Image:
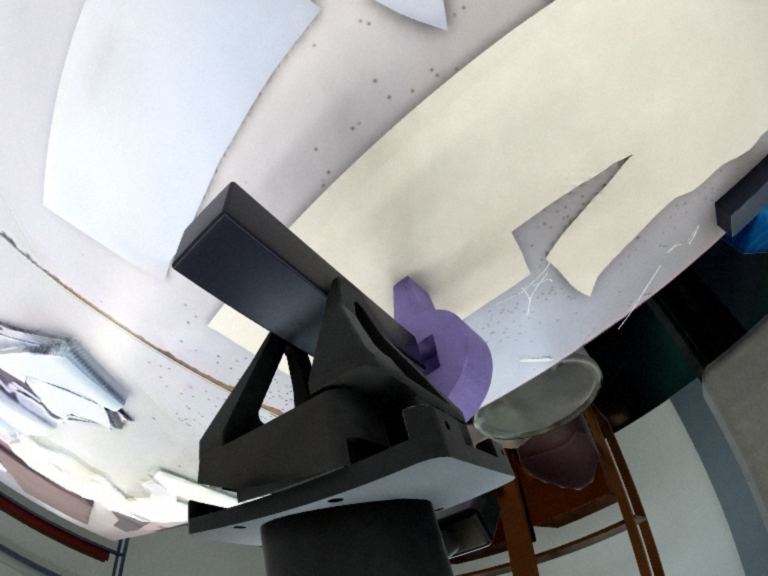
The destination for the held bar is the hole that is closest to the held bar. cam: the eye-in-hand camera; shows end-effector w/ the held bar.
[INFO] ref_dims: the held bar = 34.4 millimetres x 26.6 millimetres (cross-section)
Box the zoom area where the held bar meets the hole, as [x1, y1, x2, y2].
[220, 170, 510, 460]
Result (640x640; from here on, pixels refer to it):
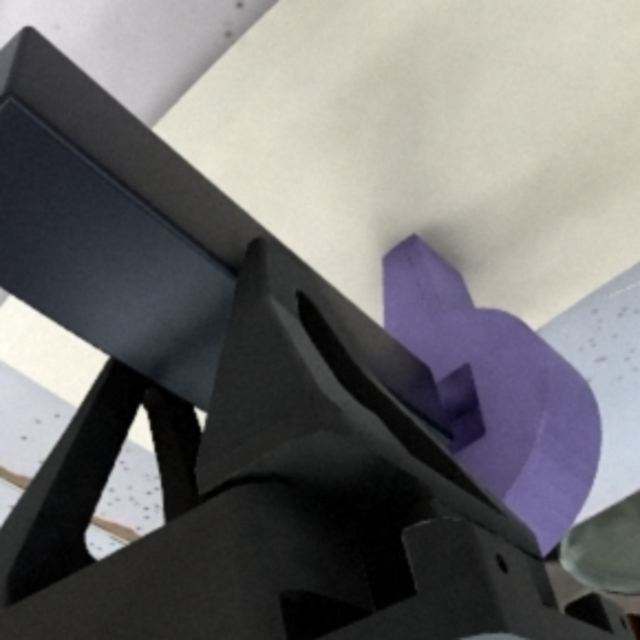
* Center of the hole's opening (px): (428, 427)
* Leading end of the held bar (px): (393, 432)
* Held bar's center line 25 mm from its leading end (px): (343, 397)
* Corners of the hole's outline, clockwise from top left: (377, 421), (469, 360), (486, 434), (385, 495)
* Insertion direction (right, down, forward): [0.68, 0.55, 0.48]
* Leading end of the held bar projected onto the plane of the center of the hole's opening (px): (408, 441)
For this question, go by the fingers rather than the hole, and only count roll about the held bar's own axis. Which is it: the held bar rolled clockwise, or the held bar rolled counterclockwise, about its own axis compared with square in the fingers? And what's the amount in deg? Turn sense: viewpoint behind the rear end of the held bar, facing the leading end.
0°
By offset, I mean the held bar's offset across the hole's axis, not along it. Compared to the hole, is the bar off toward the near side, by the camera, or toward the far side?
Toward the far side, 3.8 mm.
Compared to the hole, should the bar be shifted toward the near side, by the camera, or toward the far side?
Toward the near side, 3.8 mm.
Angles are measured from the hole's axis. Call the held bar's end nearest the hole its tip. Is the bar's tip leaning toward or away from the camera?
It's leaning away from the camera.
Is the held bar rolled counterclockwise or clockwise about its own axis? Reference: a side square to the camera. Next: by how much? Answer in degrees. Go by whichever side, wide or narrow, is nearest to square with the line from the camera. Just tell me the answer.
32° clockwise
